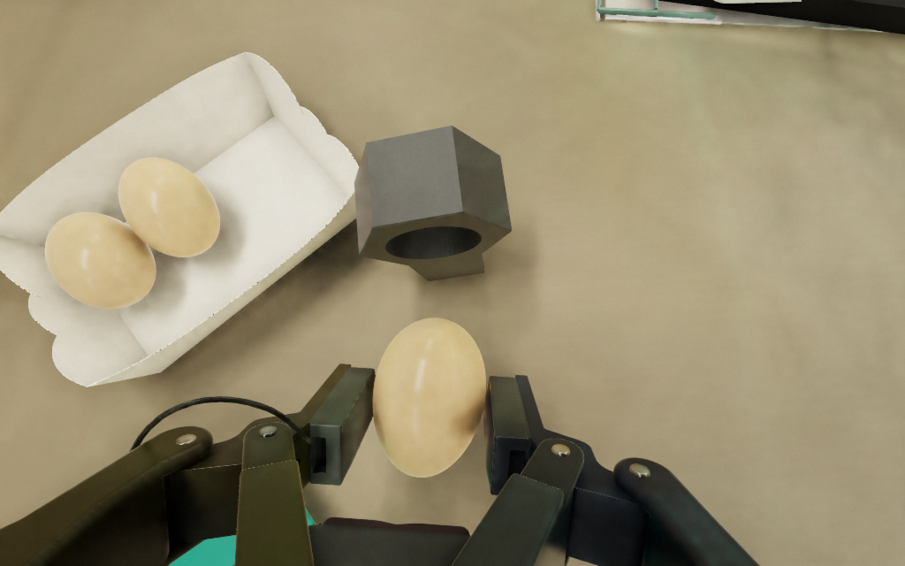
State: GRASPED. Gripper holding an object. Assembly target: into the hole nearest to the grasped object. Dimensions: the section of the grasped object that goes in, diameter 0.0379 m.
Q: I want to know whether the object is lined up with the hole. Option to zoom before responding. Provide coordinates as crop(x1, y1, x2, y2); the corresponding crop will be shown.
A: crop(190, 96, 660, 566)
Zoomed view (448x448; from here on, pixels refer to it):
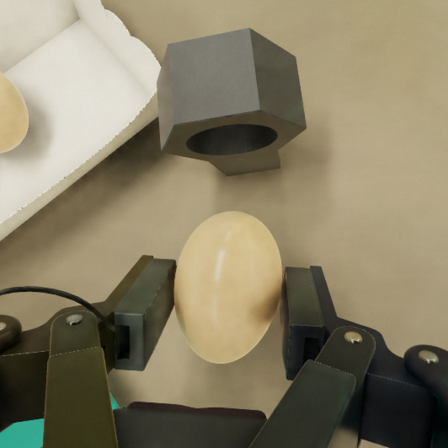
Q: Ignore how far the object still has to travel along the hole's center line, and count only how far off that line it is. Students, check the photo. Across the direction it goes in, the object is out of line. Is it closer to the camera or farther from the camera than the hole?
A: Closer
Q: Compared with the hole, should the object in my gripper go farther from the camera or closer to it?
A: It should go farther from the camera.
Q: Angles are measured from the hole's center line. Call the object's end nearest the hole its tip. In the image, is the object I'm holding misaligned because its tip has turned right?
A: Yes
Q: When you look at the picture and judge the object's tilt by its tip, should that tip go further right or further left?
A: The tip should go further left.
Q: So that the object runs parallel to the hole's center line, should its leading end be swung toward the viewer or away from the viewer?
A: Away
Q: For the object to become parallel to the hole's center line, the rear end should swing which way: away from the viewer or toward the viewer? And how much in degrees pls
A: 15 degrees toward
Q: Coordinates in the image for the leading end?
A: (239, 211)
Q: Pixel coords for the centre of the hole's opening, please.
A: (232, 141)
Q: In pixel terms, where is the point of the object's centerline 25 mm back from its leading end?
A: (229, 273)
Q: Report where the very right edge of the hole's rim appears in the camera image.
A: (277, 136)
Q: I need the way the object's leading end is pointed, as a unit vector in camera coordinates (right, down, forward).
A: [0.15, -0.99, -0.02]
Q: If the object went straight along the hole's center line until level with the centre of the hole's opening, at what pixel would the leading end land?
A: (230, 131)
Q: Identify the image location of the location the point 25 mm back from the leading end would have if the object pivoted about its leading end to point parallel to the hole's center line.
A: (246, 276)
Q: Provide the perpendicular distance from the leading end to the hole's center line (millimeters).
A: 13
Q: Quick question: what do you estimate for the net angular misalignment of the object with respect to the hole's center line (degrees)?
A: 21
